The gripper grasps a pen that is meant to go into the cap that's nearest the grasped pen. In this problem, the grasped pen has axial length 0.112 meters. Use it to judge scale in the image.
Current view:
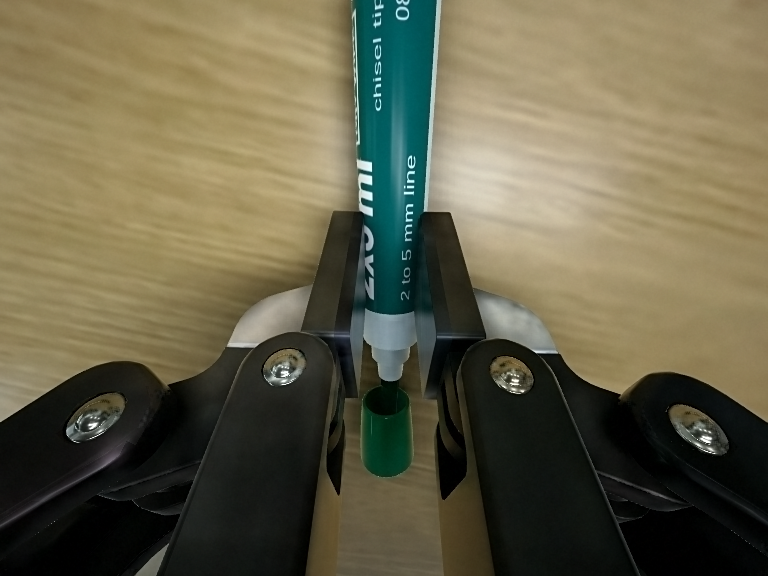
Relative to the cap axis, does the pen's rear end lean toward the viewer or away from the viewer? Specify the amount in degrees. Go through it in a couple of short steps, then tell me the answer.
If it were straight, the pen would be seen about 51° from end-on
It's seen about 50° from end-on
Its rear end leans 51 - 50 = 1° toward the viewer, so its leading end points away from the viewer
Answer: toward, 1°

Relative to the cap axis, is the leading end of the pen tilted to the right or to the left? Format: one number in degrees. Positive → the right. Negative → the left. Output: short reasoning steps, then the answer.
Leading end at (393, 390)
50 mm back along its center line: (396, 230)
If it were straight, that would be at (391, 229)
The difference has a component of 5.0 px to the right
At about 3.91 px/mm, that's 5.0 / 3.91 = 1.3 mm
Its rear end leans asin(1.3 / 50) = 1° that way, so its leading end points to the left
Answer: -1

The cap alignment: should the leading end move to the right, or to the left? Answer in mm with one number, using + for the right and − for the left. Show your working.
Leading end at (393, 390), cap at (385, 399)
Gap along the axis ≈ 5.3 mm
Pushed straight in, it lands at (393, 403)
Its miss has a component of 7.3 px to the right
Scale that way ≈ 3.08 px/mm
Offset = 7.3 / 3.08 = 2.4 mm
Answer: -2.4

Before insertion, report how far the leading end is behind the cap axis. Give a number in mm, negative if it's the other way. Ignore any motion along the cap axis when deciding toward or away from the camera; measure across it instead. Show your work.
Leading end at (393, 390), cap at (385, 399)
Gap along the axis ≈ 5.3 mm
Pushed straight in, it lands at (393, 403)
Its miss has a component of 3.9 px toward the viewer
Scale that way ≈ 2.18 px/mm
Offset = 3.9 / 2.18 = 1.8 mm
Answer: -1.8

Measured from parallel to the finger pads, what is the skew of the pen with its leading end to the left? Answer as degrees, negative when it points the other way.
-1
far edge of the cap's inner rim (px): (385, 386)
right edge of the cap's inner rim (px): (406, 399)
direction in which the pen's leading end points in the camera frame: [-0.01, 0.94, 0.35]
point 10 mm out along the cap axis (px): (385, 374)
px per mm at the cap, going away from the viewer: 2.1
